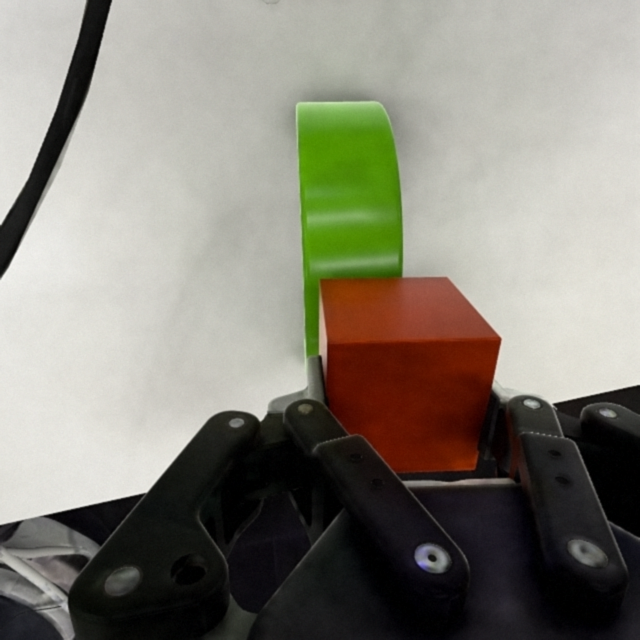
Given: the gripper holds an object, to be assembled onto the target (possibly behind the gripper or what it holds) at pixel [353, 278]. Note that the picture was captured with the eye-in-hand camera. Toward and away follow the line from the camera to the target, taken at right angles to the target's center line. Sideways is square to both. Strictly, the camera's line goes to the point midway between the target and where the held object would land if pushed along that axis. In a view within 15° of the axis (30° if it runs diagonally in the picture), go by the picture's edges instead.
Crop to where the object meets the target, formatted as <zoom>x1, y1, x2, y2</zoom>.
<zoom>200, 190, 490, 480</zoom>
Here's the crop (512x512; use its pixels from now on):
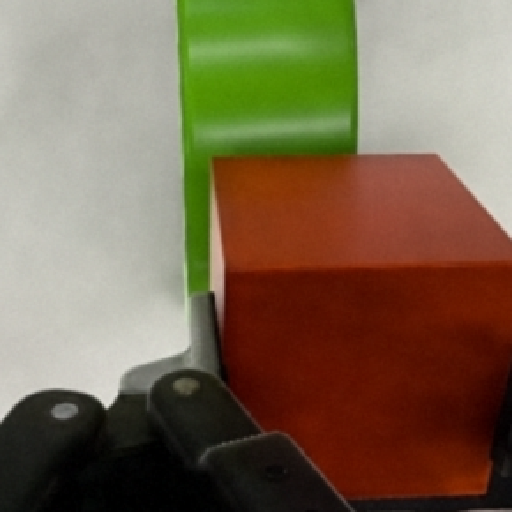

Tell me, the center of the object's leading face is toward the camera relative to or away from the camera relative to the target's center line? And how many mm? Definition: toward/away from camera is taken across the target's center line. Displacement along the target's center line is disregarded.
away, 25.3 mm

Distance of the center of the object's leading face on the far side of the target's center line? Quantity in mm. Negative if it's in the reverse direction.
25.3

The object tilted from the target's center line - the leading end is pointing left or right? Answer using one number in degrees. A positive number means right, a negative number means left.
3

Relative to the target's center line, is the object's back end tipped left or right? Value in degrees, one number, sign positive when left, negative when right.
3

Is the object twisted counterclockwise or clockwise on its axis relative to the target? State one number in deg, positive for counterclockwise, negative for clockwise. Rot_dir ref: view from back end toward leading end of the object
-1

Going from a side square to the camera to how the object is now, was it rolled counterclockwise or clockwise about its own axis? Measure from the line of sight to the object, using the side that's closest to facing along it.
clockwise

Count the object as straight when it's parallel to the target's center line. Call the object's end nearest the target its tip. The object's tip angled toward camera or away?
toward
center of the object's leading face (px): (317, 255)
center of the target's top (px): (271, 156)
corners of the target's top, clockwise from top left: (181, 107), (360, 100), (356, 203), (185, 211)
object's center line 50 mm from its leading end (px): (364, 385)
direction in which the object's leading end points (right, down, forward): [-0.04, -0.43, 0.90]
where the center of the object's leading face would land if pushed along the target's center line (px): (313, 248)
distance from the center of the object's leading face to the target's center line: 25.3 mm
